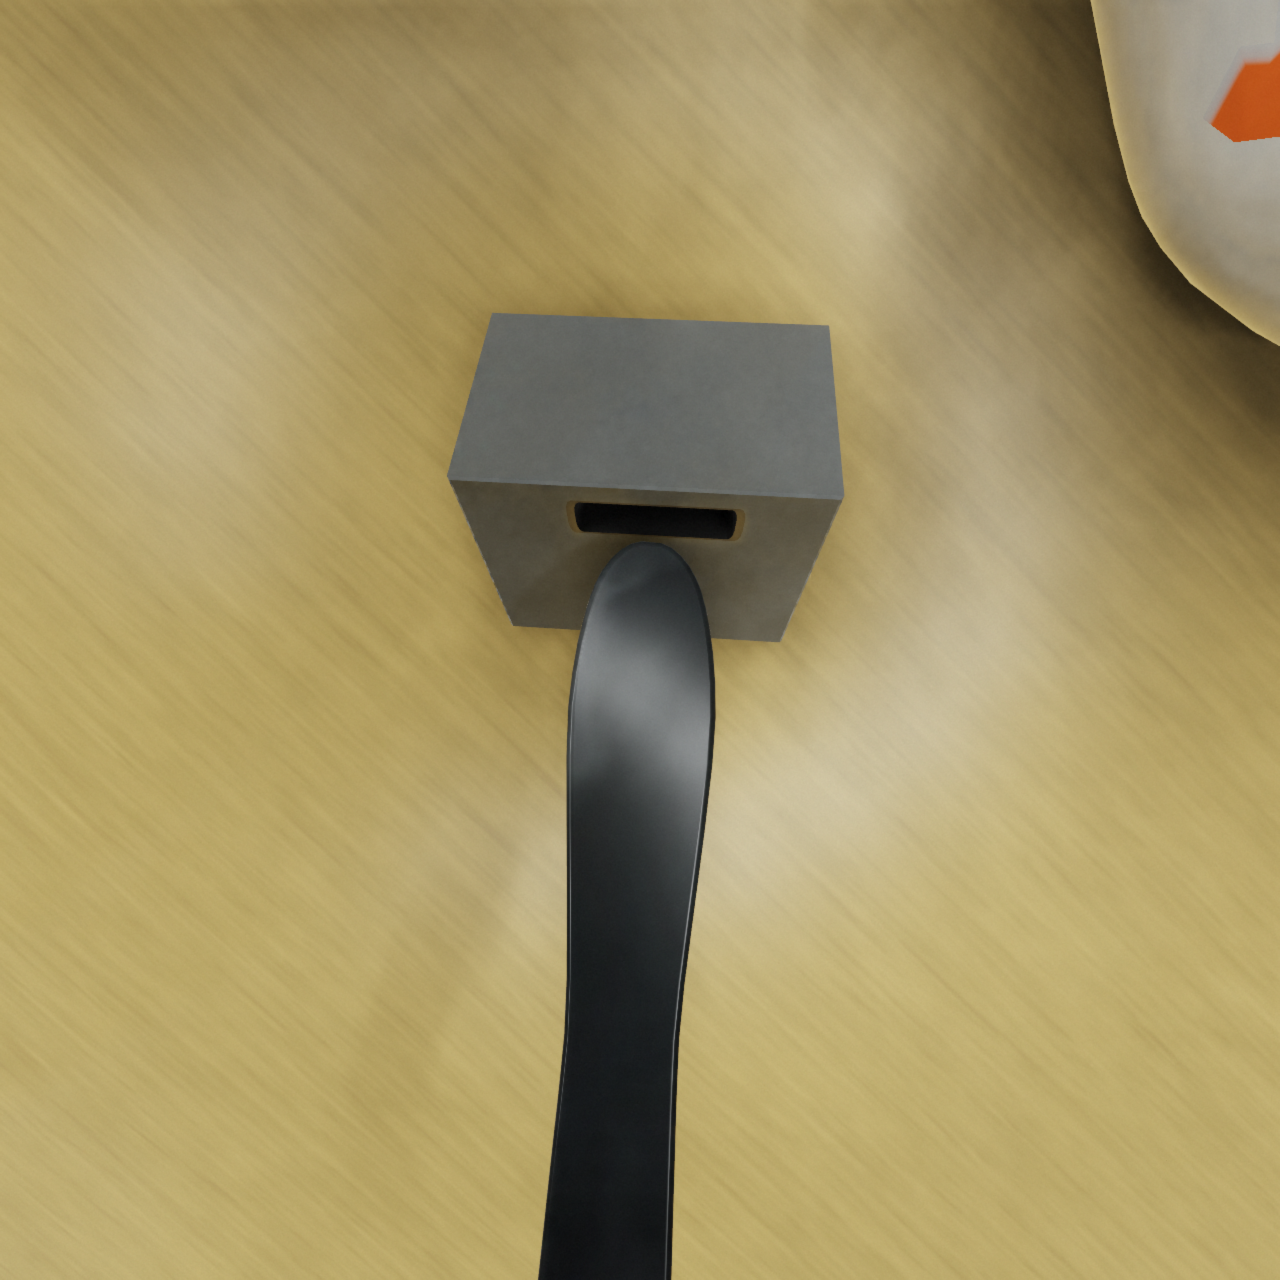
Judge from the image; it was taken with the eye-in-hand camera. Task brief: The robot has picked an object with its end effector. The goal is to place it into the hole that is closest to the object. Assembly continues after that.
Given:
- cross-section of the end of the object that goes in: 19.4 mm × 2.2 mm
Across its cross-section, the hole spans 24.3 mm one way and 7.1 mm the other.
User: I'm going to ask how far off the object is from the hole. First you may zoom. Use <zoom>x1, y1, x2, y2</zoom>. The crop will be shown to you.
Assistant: <zoom>340, 440, 1020, 1120</zoom>
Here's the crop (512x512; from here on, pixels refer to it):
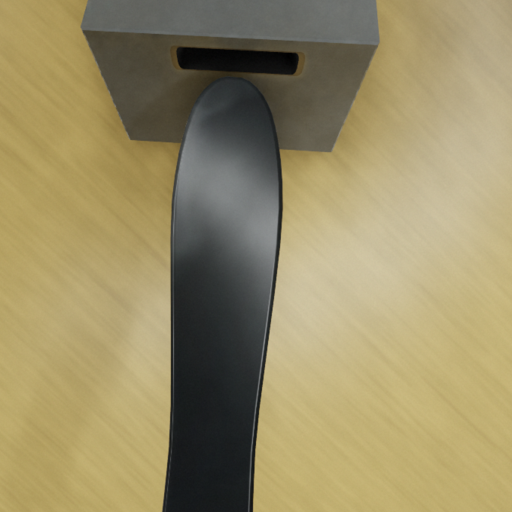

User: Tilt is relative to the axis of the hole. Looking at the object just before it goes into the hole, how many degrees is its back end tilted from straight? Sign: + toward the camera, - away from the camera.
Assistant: -9.2°

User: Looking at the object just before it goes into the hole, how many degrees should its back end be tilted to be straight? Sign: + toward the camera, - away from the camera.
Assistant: +9.2°

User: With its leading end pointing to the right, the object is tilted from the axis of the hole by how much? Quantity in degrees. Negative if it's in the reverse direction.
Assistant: -1.1

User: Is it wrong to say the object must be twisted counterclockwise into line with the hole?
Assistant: No

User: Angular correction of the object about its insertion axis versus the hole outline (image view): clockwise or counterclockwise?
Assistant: counterclockwise

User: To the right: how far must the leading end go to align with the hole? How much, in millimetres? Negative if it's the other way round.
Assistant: 0

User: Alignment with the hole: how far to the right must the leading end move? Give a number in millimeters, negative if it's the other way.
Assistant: 0

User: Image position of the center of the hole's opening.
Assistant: [237, 61]

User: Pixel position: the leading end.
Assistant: [234, 78]

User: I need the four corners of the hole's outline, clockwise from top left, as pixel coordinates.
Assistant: [175, 46], [300, 53], [295, 75], [179, 68]

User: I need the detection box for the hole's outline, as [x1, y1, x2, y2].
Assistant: [175, 46, 300, 75]

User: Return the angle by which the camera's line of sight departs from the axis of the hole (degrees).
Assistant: 52.8

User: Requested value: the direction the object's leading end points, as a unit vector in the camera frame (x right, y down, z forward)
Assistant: [0.06, -0.95, 0.29]

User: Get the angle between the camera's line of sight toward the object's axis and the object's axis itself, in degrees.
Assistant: 64.1

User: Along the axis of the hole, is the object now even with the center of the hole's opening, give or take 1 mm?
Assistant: no

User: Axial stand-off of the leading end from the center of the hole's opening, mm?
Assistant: 4 mm

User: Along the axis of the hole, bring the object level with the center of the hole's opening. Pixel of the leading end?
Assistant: [235, 59]
